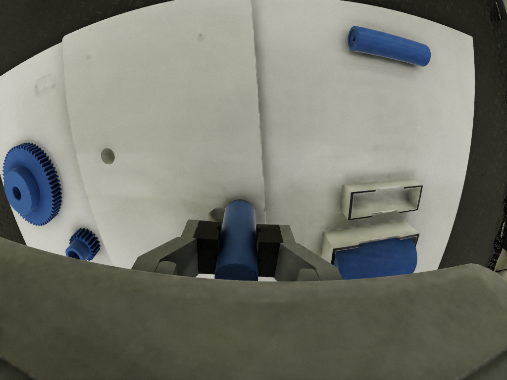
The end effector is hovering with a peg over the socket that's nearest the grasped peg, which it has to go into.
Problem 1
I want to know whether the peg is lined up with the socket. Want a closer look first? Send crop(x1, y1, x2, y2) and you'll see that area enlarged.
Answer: crop(150, 150, 310, 310)
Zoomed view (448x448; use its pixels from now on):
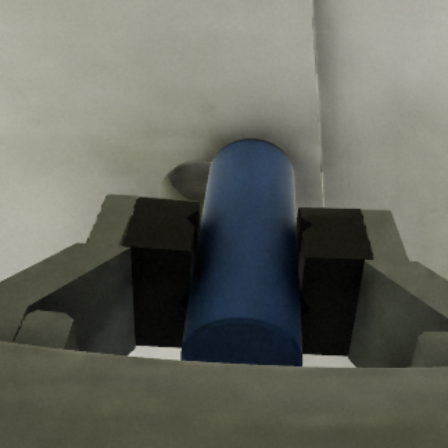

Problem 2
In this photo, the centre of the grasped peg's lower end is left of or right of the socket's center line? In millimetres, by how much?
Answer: 9 mm right

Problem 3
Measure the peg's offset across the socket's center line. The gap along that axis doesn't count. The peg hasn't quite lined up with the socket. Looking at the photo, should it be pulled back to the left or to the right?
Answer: It should be pulled back to the left.

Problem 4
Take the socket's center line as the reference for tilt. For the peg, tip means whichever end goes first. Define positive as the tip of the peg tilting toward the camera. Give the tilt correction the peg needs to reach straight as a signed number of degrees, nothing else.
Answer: -4

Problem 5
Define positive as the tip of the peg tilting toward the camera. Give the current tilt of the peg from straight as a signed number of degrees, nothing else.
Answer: 4

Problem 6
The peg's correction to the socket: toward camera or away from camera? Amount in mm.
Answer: Away from camera, 7 mm.

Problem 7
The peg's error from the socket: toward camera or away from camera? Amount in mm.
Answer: Toward camera, 7 mm.

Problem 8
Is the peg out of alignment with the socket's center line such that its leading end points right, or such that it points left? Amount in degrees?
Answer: 1 degree right

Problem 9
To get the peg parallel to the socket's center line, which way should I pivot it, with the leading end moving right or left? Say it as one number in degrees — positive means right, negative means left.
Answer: -1
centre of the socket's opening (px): (201, 199)
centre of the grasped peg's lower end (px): (251, 174)
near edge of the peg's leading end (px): (255, 137)
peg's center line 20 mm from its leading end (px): (248, 236)
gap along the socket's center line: 2 mm
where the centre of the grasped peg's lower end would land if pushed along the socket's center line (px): (251, 170)
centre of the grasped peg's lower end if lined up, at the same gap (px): (200, 203)
